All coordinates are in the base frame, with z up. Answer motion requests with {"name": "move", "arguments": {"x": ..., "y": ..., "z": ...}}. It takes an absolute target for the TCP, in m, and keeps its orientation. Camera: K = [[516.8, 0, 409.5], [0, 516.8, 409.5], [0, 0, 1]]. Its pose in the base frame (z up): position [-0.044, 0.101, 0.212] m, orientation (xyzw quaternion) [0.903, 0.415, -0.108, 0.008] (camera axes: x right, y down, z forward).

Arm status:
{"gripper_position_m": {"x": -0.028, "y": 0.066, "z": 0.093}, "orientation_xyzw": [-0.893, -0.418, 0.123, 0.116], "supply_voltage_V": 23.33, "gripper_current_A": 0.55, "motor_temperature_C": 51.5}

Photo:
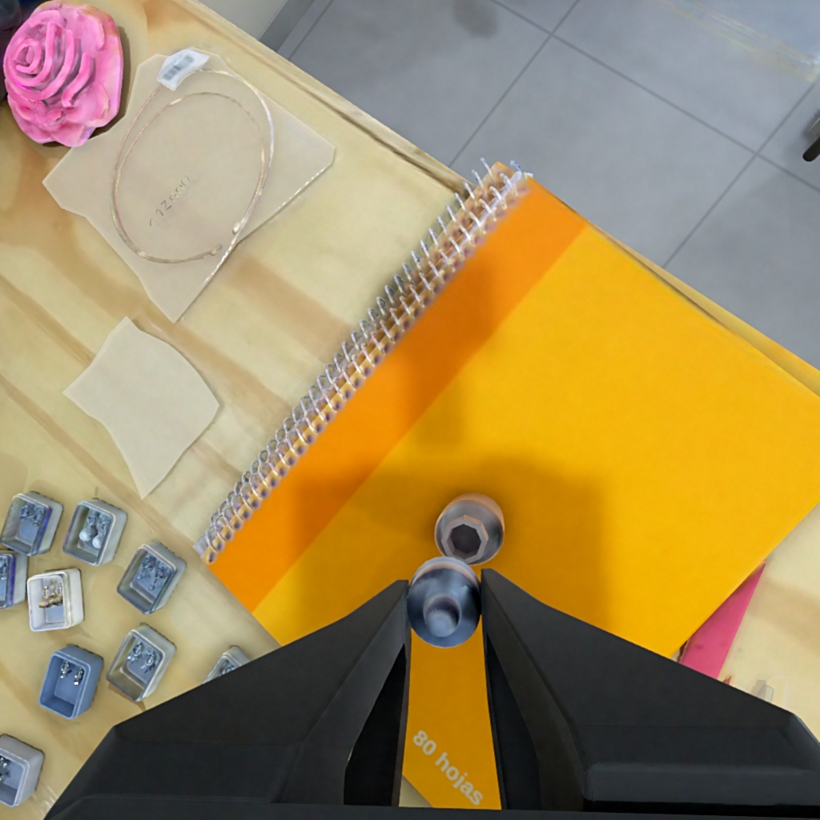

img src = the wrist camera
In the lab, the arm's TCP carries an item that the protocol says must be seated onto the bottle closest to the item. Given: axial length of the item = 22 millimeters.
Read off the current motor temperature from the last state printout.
51.5 C
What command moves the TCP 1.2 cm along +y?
{"name": "move", "arguments": {"x": -0.028, "y": 0.078, "z": 0.093}}
